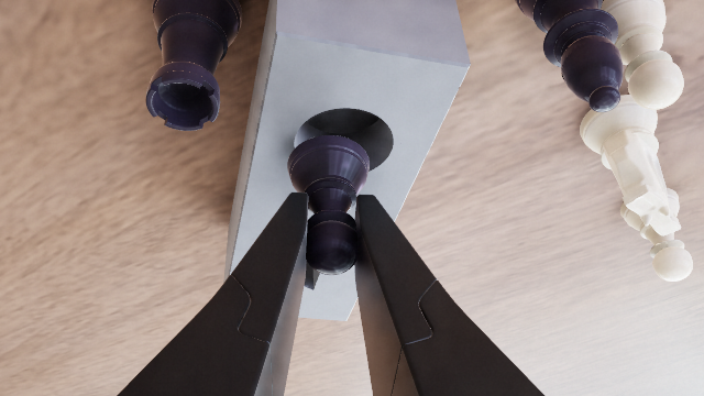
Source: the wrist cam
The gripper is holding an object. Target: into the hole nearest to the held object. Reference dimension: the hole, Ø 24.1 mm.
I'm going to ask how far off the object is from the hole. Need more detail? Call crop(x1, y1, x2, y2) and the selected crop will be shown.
crop(210, 60, 510, 360)
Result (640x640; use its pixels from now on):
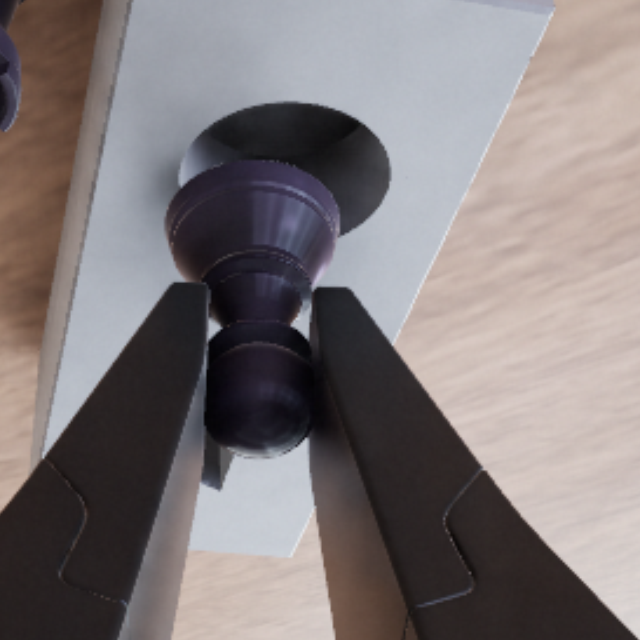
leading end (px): (252, 224)
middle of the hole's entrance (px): (285, 179)
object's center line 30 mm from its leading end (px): (260, 434)
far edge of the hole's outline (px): (287, 248)
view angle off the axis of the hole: 47 deg
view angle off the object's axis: 44 deg
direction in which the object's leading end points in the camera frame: [-0.05, -0.73, 0.68]
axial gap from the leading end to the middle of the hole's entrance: 4 mm
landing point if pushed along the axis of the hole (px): (251, 200)
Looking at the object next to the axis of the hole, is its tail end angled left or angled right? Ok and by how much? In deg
0 deg
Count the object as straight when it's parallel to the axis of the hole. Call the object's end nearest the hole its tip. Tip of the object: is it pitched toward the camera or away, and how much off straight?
Away, 4°
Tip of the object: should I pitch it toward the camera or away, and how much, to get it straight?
Toward, 4°
